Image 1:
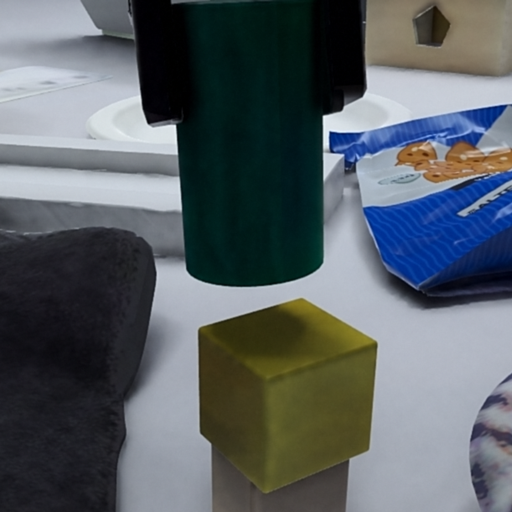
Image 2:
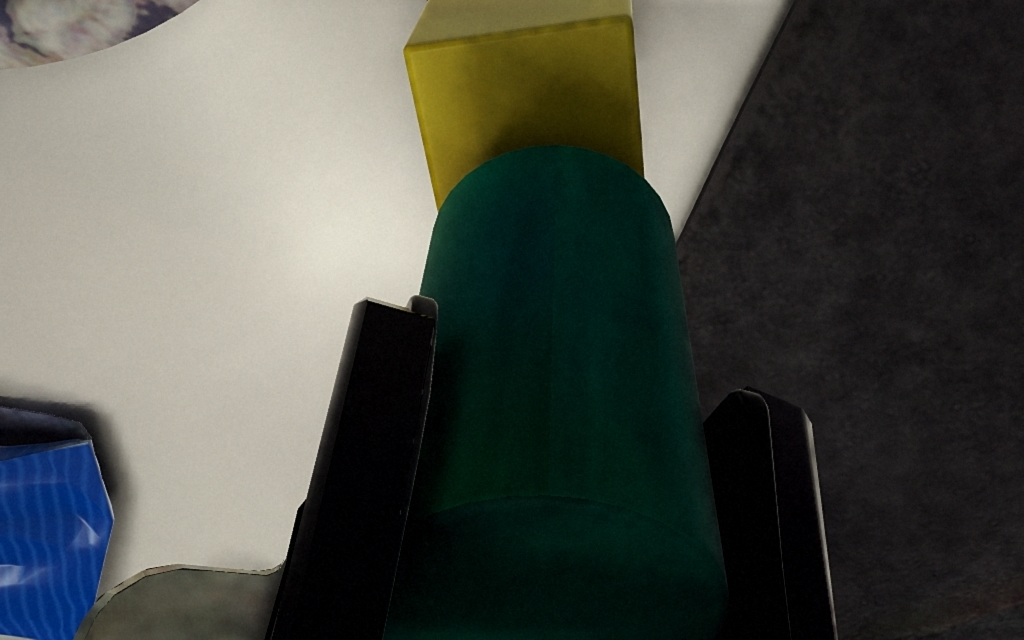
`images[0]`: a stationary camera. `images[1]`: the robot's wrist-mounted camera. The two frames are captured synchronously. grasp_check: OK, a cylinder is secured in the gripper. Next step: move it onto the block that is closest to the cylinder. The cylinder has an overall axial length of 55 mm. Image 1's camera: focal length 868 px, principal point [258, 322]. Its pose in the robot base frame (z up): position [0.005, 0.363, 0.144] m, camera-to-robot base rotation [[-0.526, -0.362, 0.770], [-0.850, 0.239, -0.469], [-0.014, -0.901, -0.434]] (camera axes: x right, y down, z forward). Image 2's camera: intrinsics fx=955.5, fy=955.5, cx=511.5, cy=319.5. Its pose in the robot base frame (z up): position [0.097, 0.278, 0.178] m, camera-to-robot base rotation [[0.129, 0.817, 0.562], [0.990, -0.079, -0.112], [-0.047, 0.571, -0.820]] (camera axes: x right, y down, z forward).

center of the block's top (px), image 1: [286, 333]
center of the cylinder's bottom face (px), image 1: [255, 265]
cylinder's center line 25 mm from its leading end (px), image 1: [248, 152]
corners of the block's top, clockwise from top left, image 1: [196, 325], [303, 295], [381, 342], [265, 378]
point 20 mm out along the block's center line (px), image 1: [286, 248]
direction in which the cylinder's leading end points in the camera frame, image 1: [0.05, 0.93, 0.37]
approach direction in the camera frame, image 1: [0.01, 0.90, 0.43]
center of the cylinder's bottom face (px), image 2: [552, 246]
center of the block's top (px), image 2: [529, 137]
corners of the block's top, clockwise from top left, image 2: [401, 42], [633, 15], [645, 223], [440, 242]
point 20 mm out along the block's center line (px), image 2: [524, 208]
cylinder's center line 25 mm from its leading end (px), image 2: [550, 380]
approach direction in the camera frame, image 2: [0.05, -0.57, 0.82]
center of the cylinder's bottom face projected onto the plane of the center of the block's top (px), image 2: [553, 197]
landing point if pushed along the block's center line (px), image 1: [256, 320]
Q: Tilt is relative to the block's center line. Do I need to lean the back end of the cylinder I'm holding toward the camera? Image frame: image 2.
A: Yes.
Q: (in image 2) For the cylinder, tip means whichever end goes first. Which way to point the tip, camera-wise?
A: Away from the camera.
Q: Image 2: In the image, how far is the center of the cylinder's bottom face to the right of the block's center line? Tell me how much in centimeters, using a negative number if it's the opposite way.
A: 0.36
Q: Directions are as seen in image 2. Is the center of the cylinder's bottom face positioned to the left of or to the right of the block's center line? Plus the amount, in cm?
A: right, 0.36 cm
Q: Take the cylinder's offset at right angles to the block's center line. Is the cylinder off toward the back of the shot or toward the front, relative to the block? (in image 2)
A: Toward the back
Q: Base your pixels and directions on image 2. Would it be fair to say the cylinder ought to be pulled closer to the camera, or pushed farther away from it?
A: pulled
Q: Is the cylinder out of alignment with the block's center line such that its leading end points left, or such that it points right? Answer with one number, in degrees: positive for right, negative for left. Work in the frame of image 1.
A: 2.2
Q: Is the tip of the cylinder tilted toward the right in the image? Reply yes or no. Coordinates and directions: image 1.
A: yes
